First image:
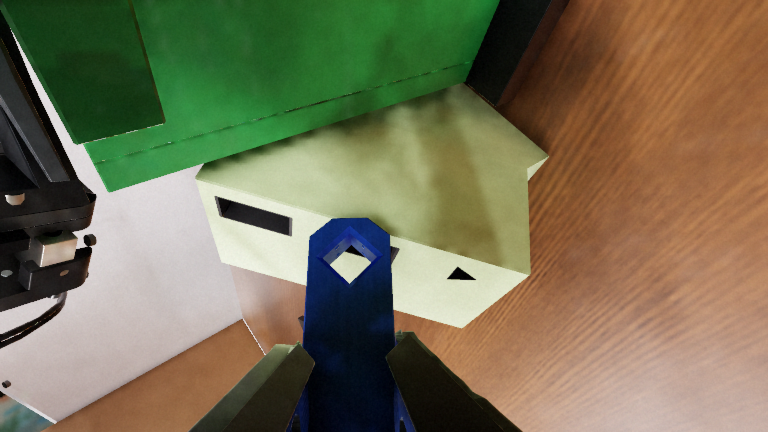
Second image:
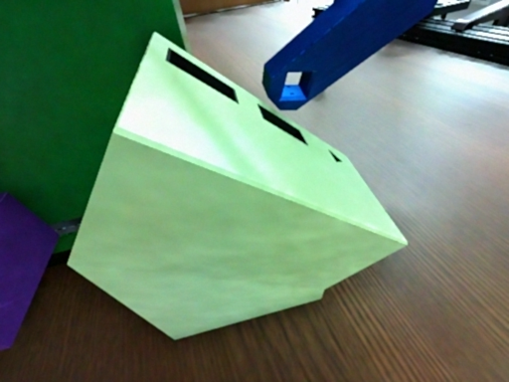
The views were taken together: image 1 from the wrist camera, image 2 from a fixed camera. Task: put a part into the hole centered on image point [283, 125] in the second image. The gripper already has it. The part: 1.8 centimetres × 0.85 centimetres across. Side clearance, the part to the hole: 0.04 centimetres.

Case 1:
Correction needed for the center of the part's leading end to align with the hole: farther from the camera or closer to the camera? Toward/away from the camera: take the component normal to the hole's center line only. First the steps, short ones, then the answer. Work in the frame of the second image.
The second image: leading end at (270, 97), hole at (283, 125)
The first image: leading end at (350, 225), hole at (359, 246)
Let g be the gap along the axis, d the offset away from the second image's camera, and s the offset to the right in the second image
s ≈ -9.3 mm
In the second image it looks 4.3 mm out along the axis: 0.97 g + 0.26 d + 0.02 s = 4.3
In the first image it looks -4.3 mm out along the axis: 0.87 g - 0.42 d + 0.26 s = -4.3
Solving: g = 2.2 mm, d = 9.0 mm
=> closer
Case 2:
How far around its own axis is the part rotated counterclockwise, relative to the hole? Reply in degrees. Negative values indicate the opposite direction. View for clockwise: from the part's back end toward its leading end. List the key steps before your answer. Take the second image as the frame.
Across its leading end, its midline runs from (261, 87) to (278, 106)
Matched to the hole, that would run from (261, 85) to (279, 107)
So it's rolled about 10° counterclockwise
=> 10
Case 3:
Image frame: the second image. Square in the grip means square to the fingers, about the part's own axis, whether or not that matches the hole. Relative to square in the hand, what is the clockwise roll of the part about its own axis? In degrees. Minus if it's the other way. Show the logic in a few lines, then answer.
Across its leading end, its midline runs from (261, 87) to (278, 106)
Square in the fingers, that would run from (261, 86) to (279, 106)
So it's rolled about 2° counterclockwise
=> -2
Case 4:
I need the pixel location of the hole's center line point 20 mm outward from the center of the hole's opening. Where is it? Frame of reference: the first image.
(340, 317)
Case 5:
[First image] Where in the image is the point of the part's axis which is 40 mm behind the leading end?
(349, 414)
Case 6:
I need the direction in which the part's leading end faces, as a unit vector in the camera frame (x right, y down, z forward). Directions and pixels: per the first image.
[-0.04, -0.88, 0.48]
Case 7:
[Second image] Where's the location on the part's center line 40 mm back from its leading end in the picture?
(385, 5)
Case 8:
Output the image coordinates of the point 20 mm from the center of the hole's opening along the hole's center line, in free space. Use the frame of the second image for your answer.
(328, 71)
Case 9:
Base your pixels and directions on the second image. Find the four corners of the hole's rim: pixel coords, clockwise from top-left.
(258, 104), (298, 129), (306, 144), (264, 119)
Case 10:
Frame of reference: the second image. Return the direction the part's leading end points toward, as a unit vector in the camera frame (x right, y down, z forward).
[-0.77, 0.47, 0.42]
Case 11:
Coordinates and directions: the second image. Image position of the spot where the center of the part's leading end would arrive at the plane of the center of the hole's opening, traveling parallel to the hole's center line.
(267, 102)
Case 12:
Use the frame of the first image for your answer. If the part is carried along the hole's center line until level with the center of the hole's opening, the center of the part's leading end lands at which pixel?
(353, 218)
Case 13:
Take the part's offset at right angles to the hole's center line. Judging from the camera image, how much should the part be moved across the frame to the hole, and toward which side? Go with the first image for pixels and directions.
3.5 mm toward the right
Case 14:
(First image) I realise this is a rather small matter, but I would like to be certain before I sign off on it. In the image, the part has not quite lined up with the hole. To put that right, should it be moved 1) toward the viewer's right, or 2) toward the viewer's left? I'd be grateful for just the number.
1
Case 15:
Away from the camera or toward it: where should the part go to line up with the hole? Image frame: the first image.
Away from it
